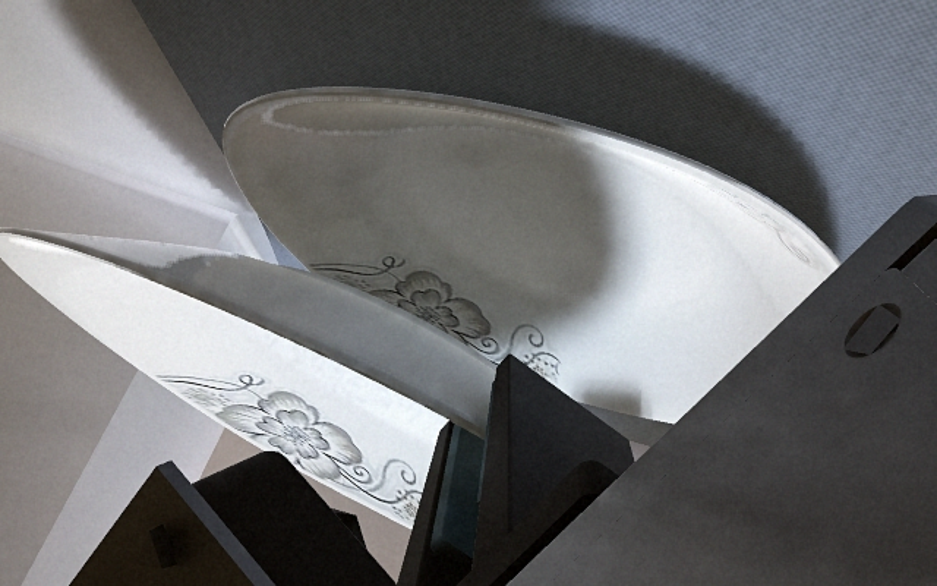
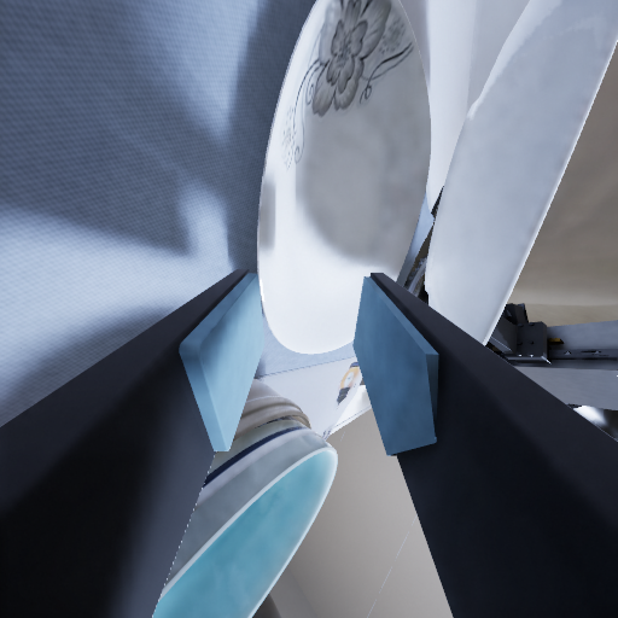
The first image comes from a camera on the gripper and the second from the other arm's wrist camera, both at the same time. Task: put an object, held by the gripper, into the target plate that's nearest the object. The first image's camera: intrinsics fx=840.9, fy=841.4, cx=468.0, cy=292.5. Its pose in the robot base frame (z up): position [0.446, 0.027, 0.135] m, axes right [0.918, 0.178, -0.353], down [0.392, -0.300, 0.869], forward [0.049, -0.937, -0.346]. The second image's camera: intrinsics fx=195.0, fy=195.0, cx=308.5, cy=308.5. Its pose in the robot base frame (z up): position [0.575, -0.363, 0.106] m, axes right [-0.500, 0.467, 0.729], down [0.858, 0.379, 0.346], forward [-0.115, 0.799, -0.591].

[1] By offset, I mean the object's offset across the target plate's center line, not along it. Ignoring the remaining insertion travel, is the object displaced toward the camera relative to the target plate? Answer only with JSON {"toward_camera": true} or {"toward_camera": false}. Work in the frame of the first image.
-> {"toward_camera": true}
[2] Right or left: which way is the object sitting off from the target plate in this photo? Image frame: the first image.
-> left
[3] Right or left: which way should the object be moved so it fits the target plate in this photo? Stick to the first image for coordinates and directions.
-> right
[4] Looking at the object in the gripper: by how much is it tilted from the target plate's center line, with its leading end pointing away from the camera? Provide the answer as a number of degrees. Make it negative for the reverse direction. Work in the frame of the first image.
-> 1
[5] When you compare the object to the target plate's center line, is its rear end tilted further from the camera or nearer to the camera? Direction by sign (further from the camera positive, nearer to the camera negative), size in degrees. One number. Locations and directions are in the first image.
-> -1
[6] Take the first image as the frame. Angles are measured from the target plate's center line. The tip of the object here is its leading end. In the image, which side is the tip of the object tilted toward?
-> Right
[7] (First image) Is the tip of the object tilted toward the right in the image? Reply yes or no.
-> yes
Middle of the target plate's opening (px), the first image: (529, 298)
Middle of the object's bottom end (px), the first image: (400, 371)
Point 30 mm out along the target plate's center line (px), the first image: (499, 377)
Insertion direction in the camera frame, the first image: [0.35, -0.87, 0.35]
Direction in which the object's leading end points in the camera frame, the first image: [0.45, -0.82, 0.36]
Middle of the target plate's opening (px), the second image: (372, 233)
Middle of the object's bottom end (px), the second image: (449, 214)
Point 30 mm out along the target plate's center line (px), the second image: (411, 238)
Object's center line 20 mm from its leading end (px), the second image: (485, 213)
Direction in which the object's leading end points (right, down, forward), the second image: [-0.78, -0.26, 0.57]
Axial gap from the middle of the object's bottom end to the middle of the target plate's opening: 43.1 mm
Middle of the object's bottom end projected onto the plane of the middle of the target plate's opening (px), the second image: (391, 211)
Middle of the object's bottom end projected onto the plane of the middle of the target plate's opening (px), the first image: (450, 253)
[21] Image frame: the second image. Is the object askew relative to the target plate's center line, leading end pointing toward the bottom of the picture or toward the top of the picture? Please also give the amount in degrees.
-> 4° down
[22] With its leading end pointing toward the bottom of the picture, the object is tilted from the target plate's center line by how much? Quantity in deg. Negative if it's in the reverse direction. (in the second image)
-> 4
